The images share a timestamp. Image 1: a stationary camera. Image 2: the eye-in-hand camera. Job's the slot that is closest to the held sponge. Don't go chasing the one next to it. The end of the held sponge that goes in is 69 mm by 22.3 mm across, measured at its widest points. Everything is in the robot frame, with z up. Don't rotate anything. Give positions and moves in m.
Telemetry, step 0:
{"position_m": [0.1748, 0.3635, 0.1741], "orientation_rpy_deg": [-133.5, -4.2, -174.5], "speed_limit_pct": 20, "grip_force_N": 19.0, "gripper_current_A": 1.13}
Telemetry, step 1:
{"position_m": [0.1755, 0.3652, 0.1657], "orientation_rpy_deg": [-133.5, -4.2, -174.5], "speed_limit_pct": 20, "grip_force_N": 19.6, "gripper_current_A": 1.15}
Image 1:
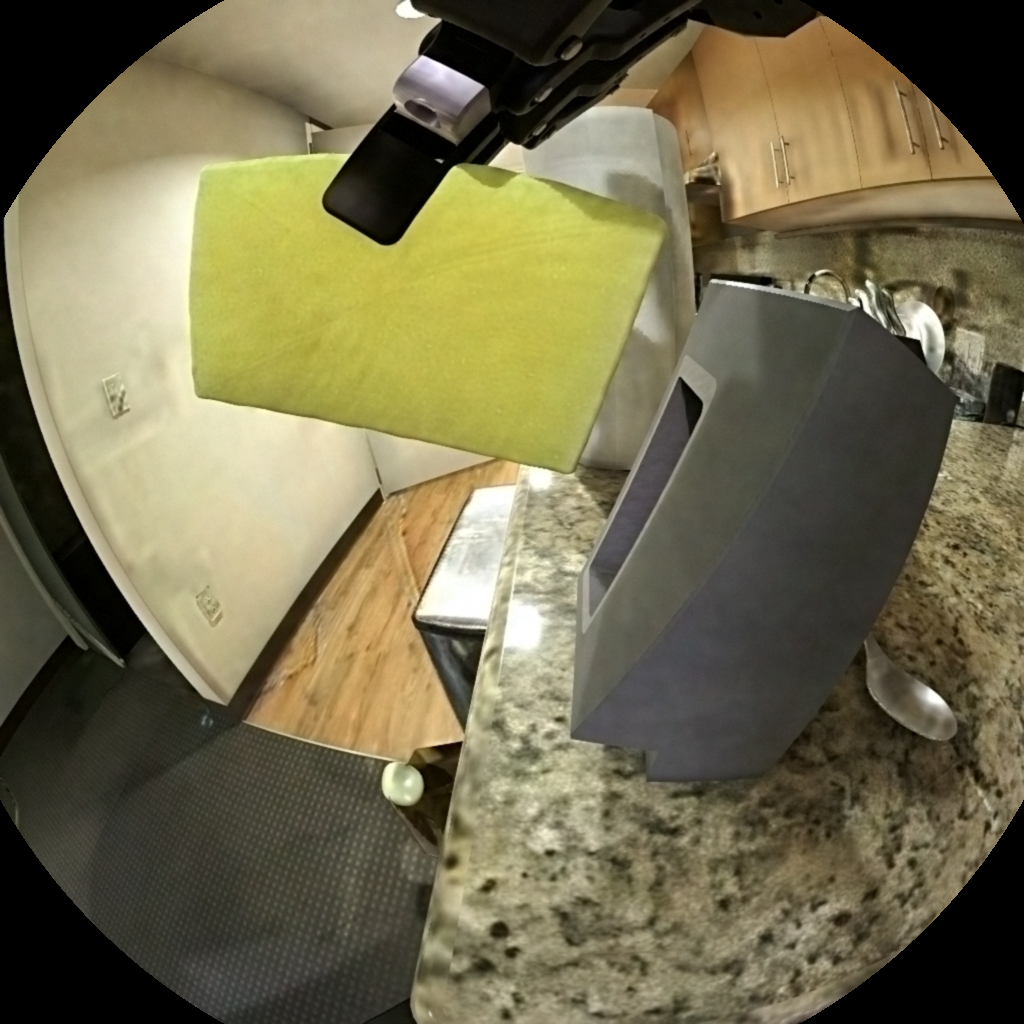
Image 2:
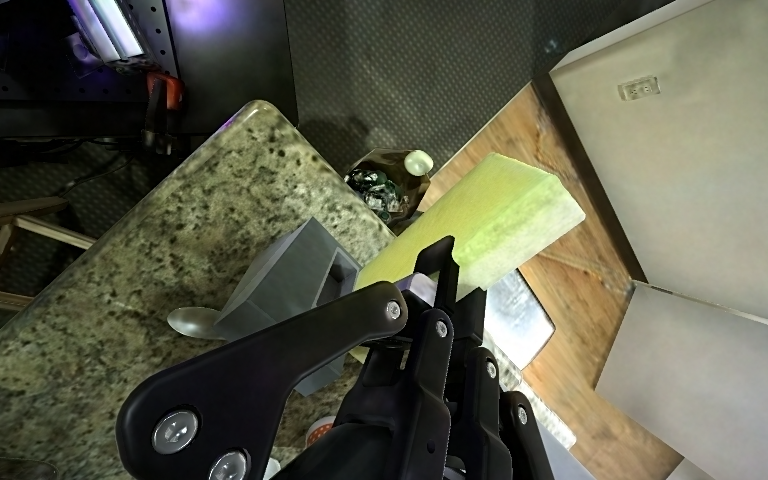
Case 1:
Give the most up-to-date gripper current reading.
1.15 A
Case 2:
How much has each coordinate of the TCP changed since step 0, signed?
[0.0007, 0.0017, -0.0084]
